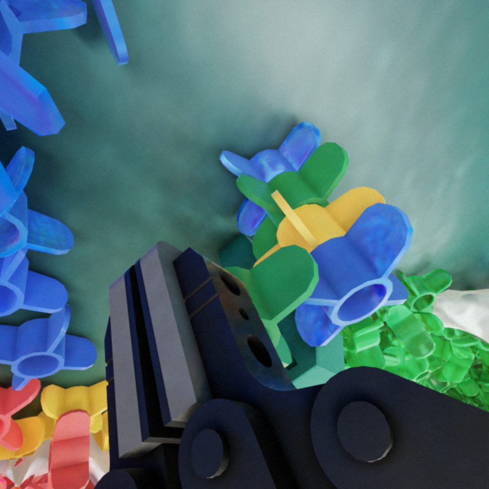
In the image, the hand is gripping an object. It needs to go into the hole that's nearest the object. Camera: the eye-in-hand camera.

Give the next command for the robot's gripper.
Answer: Tilt the object's tail end 3.3° down in the image and 5.3° toward the camera, pivoting on its leading end. Shift the object 0.9 mm up in the image and 13.3 mm away from the camera. Then push it straight in.
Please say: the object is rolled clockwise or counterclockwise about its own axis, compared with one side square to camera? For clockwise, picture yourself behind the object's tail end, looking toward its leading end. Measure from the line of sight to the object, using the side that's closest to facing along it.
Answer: Clockwise
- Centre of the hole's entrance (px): [280, 343]
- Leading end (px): [284, 348]
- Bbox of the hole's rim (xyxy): [265, 319, 297, 371]
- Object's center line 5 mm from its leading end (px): [276, 343]
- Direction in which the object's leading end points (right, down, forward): [0.60, 0.51, 0.62]
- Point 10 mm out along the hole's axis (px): [268, 337]
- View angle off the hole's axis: 31.9°
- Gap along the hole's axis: 17.8 mm
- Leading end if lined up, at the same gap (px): [257, 332]
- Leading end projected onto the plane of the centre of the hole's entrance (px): [307, 359]
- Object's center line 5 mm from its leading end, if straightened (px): [277, 345]
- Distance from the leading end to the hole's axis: 13.3 mm
